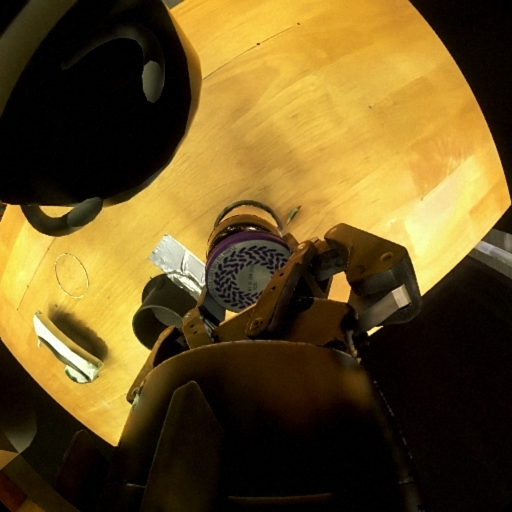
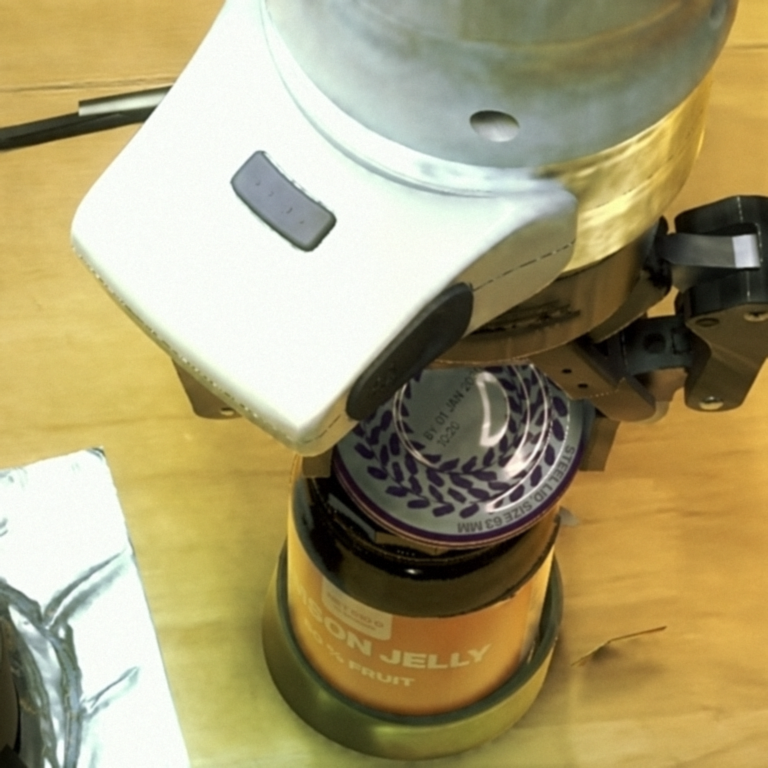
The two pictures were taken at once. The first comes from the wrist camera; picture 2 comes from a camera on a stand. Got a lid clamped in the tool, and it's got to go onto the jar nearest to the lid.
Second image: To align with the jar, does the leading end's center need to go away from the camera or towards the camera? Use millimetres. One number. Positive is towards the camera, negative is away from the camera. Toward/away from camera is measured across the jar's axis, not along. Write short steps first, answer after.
The second image: leading end at (455, 416), jar at (430, 436)
The first image: leading end at (252, 272), jar at (244, 267)
Let g be the gap along the axis, d the offset away from the second image's camera, and s the offset to the right in the second image
s ≈ 5.8 mm
In the second image it looks 5.5 mm out along the axis: 0.44 g + 0.9 d - 0.01 s = 5.5
In the first image it looks 3.0 mm out along the axis: 0.35 g - 0.79 d - 0.51 s = 3.0
Solving: g = 14.7 mm, d = -1.0 mm
Answer: -1.0
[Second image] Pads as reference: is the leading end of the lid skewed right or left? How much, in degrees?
0°
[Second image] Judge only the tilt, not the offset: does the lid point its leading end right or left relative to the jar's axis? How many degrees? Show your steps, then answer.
Leading end at (455, 416)
10 mm back along its center line: (457, 409)
If it were straight, that would be at (457, 398)
The difference has a component of 1.2 px right
At about 4.07 px/mm, that's 1.2 / 4.07 = 0.3 mm
Its tail end leans asin(0.3 / 10) = 2° that way, so its leading end points left
Answer: left, 2°
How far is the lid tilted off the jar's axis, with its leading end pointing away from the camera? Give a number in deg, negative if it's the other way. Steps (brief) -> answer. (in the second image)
Leading end at (455, 416)
10 mm back along its center line: (457, 409)
If it were straight, that would be at (457, 398)
The difference has a component of 10.3 px towards the camera
At about 3.63 px/mm, that's 10.3 / 3.63 = 2.8 mm
Its tail end leans asin(2.8 / 10) = 16° that way, so its leading end points away from the camera
Answer: 16
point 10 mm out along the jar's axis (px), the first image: (244, 272)
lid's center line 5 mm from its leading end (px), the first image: (253, 277)
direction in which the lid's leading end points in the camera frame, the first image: [-0.15, -0.52, 0.84]
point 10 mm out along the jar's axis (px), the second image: (432, 418)
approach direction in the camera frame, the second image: [-0.03, 0.46, 0.89]
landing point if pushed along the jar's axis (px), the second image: (452, 442)
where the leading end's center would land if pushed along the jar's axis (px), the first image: (252, 265)
